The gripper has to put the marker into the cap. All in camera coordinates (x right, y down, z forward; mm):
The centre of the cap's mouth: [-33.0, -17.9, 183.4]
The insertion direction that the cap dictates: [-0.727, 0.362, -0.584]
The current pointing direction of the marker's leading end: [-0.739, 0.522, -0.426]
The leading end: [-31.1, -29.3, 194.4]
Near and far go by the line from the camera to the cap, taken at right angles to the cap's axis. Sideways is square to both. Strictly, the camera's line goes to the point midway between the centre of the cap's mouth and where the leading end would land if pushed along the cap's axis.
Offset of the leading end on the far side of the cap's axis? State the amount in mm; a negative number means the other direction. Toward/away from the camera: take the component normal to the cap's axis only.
6.8
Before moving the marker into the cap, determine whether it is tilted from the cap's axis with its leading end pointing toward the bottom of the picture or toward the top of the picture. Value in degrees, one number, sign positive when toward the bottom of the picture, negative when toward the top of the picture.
10
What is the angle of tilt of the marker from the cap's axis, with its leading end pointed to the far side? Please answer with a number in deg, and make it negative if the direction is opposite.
8
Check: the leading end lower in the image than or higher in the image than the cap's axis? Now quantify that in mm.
higher, 8.1 mm
